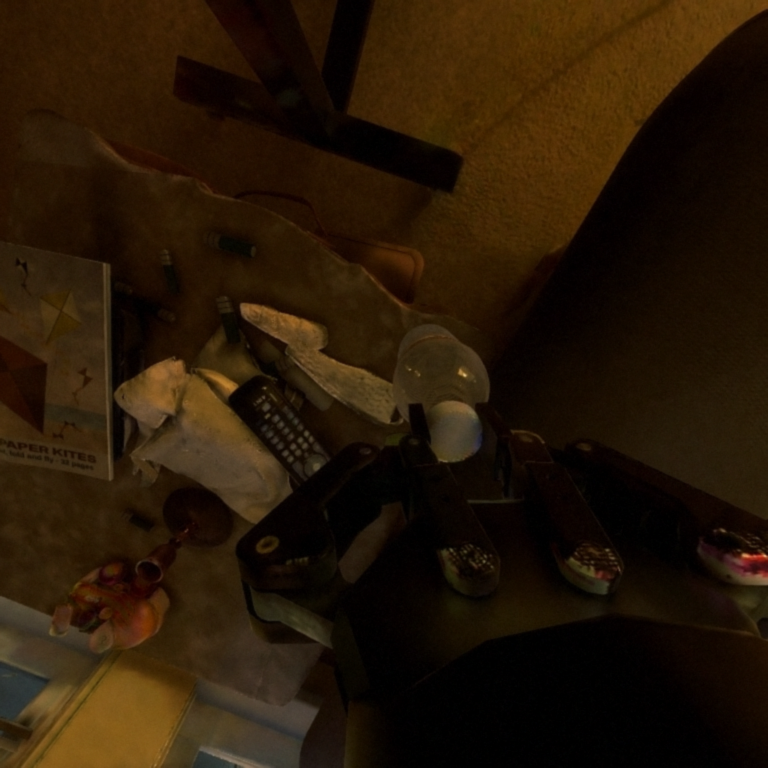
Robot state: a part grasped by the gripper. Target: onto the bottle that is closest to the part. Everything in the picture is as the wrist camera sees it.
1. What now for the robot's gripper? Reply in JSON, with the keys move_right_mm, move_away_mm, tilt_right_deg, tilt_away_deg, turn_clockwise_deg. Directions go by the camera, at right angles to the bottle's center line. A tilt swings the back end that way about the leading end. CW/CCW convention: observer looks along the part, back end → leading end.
{"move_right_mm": 1.9, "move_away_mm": -0.7, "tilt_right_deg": -1, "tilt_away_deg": -9, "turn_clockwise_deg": 0}
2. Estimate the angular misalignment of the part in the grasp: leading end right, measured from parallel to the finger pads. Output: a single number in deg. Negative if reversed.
0
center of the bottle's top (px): [448, 410]
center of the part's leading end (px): [449, 426]
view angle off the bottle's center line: 21°
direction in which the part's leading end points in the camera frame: [0.00, -0.40, 0.92]
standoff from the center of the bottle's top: 20.0 mm
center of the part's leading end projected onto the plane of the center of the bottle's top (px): [445, 413]
